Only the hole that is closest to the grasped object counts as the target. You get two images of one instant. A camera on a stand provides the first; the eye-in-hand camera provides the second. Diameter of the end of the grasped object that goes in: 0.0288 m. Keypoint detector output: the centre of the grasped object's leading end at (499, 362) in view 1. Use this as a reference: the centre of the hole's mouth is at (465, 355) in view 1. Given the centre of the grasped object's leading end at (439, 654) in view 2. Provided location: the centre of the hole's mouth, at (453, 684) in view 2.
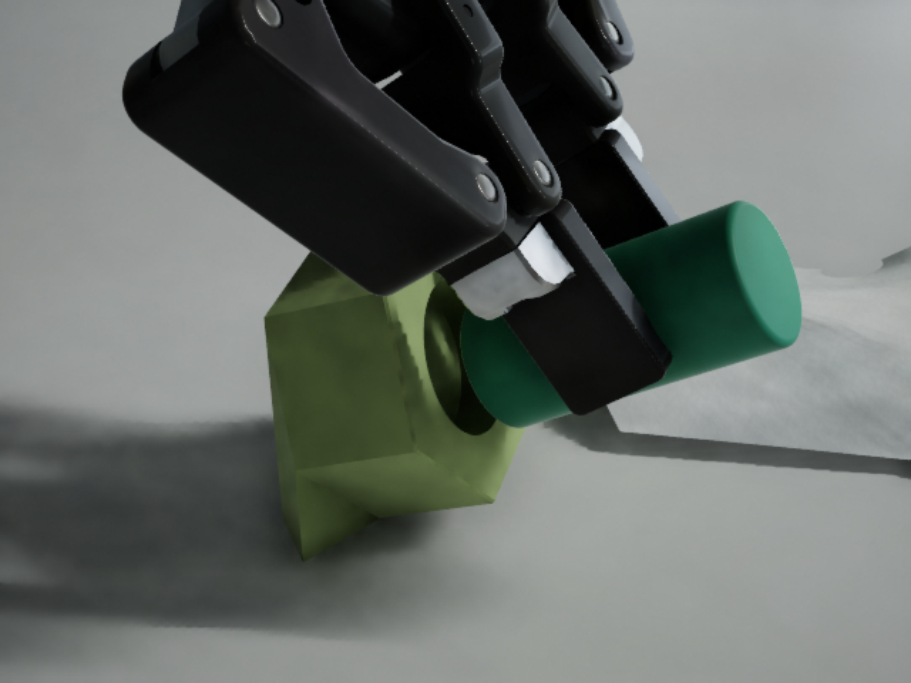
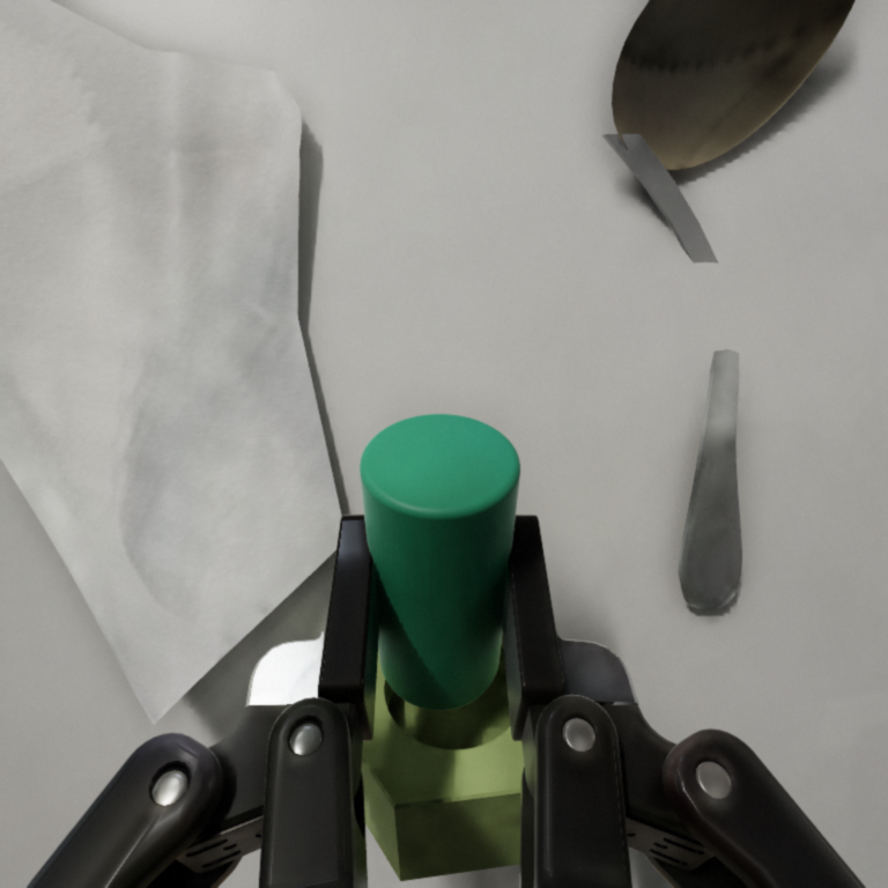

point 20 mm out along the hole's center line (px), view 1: (552, 339)
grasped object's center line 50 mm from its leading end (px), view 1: (714, 289)
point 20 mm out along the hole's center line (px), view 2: (453, 623)
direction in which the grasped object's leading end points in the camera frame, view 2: [-0.01, 0.79, 0.61]
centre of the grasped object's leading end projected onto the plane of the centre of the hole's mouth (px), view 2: (439, 668)
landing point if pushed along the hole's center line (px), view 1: (479, 365)

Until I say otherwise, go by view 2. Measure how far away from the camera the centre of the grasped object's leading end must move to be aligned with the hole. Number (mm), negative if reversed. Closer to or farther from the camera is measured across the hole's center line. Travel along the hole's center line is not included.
-4.6

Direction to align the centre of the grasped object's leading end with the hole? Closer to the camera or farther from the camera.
closer

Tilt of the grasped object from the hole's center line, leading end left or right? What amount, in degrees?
left, 1°

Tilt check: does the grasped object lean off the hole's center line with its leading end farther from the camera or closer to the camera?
farther

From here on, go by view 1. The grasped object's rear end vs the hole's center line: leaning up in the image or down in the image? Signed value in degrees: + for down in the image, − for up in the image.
-7

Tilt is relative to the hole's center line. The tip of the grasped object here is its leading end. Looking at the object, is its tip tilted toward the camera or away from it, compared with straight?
away

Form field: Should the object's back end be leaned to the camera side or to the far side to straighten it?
The back end should be leaned 4° to the far side.
